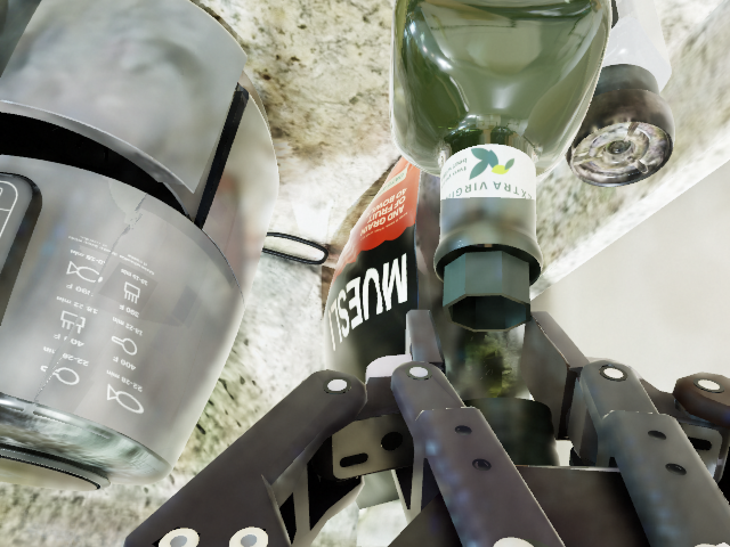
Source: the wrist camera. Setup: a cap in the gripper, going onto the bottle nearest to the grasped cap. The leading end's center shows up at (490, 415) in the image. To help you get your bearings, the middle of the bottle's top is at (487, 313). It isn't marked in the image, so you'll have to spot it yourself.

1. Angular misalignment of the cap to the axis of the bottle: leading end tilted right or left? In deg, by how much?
Left, 6°

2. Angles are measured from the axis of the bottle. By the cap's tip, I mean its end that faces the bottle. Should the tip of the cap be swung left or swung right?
It should be swung right.

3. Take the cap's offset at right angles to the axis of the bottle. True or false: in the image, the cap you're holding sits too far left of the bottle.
False

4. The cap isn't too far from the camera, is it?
Yes, it is.

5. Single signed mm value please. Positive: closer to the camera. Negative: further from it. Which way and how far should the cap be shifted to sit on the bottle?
4.2
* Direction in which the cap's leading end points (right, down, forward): [0.01, -0.86, 0.51]
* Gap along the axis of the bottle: 28.4 mm
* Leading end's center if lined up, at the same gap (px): (487, 410)
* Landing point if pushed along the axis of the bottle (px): (490, 320)
